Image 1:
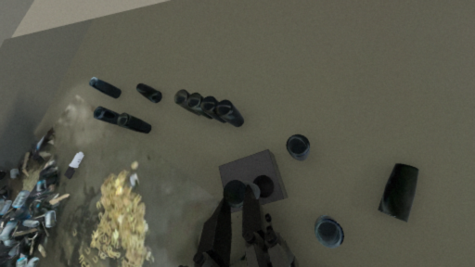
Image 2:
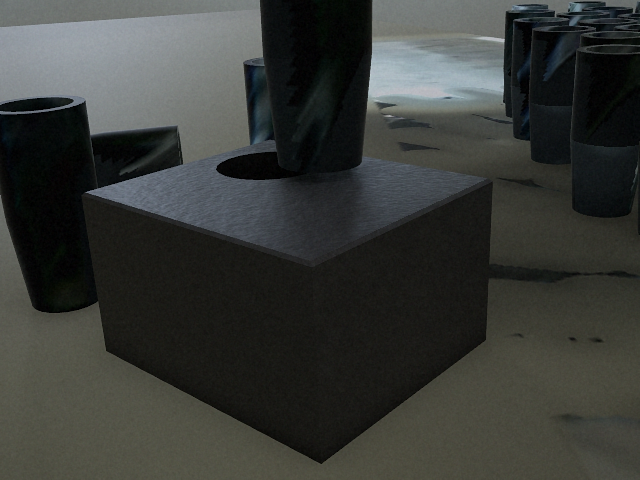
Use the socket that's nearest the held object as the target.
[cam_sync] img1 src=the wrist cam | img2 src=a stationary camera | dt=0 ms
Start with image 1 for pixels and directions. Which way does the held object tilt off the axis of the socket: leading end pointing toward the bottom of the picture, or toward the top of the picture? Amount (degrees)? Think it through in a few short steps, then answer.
Leading end at (252, 192)
50 mm back along its center line: (236, 193)
If it were straight, that would be at (236, 192)
The difference has a component of 1.1 px toward the bottom of the picture
At about 1.17 px/mm, that's 1.1 / 1.17 = 0.9 mm
Its tail end leans asin(0.9 / 50) = 1° that way, so its leading end points toward the top of the picture
Answer: Up, 1 degree
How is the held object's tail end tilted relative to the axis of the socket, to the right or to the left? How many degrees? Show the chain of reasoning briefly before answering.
Leading end at (252, 192)
50 mm back along its center line: (236, 193)
If it were straight, that would be at (236, 192)
The difference has a component of 0.0 px to the right
At about 1.05 px/mm, that's 0.0 / 1.05 = 0.0 mm
Its tail end leans asin(0.0 / 50) = 0° that way
Answer: 0 degrees
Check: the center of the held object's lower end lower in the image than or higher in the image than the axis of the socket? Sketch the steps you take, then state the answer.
Leading end at (252, 192), socket at (263, 186)
Gap along the axis ≈ 2.0 mm
Pushed straight in, it lands at (252, 192)
Its miss has a component of 5.7 px toward the bottom of the picture
Scale that way ≈ 0.92 px/mm
Offset = 5.7 / 0.92 = 6.2 mm
Answer: Lower
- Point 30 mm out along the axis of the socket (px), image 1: (255, 185)
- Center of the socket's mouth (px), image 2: (269, 164)
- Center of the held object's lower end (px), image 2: (320, 162)
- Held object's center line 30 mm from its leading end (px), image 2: (316, 23)
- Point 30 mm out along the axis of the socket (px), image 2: (260, 32)
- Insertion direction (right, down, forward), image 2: [0.04, 0.93, 0.36]
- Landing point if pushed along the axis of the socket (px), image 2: (320, 170)
